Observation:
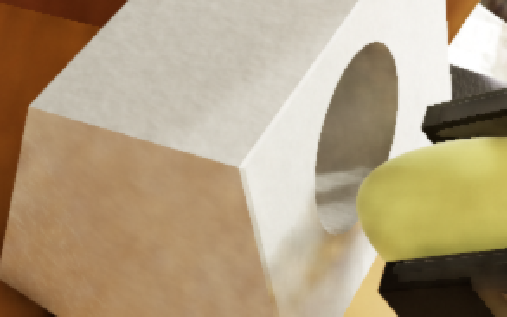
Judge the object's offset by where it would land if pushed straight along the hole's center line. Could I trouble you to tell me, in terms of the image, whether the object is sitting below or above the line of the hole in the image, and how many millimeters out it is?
Below, 11 mm

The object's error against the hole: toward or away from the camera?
Away
